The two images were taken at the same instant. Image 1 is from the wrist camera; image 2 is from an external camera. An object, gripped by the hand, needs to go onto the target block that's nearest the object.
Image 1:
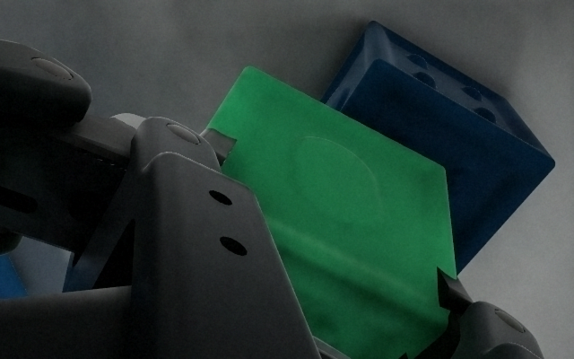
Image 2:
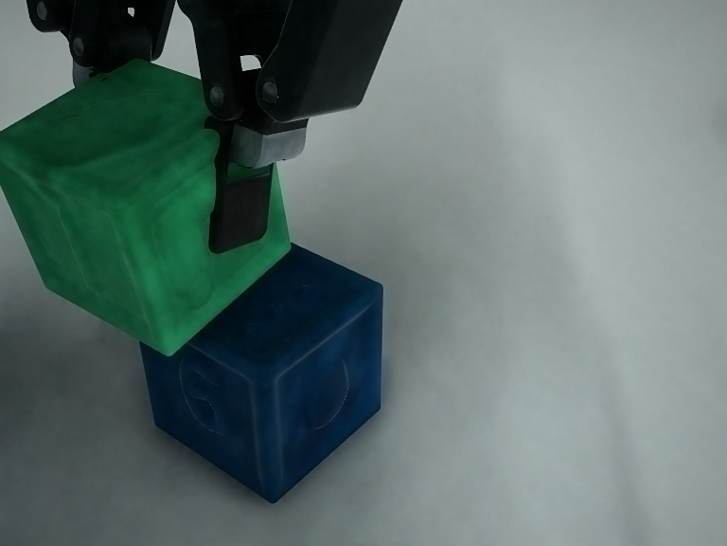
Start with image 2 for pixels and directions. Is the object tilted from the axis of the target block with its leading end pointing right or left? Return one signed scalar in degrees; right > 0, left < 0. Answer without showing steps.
6

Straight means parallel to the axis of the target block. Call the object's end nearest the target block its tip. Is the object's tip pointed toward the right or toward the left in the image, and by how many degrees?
Toward the right, 6°

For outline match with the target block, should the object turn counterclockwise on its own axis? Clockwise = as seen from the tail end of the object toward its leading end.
no

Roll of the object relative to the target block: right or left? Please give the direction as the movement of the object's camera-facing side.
right

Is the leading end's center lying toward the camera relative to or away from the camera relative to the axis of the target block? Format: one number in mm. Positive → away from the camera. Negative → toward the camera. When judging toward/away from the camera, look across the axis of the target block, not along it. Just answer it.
10.7

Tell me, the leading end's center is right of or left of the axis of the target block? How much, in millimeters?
left, 25.9 mm

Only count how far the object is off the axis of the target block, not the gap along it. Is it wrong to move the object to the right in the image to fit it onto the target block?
No

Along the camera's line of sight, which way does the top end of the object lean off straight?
Toward the camera

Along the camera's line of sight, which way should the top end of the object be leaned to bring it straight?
Away from the camera
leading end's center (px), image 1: (300, 193)
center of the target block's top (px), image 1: (406, 194)
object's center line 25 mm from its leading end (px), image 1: (283, 255)
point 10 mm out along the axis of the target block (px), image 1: (409, 213)
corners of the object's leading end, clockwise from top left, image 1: (247, 61), (448, 166), (342, 296), (176, 216)
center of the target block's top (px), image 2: (259, 290)
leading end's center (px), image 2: (170, 269)
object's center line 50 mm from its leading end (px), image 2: (128, 130)
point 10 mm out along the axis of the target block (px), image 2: (257, 263)
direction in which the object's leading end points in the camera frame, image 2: [0.07, 0.74, 0.67]
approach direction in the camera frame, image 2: [-0.01, 0.82, 0.58]
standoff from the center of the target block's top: 3.7 mm
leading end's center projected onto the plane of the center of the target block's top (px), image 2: (171, 279)
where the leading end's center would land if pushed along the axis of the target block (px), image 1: (302, 187)
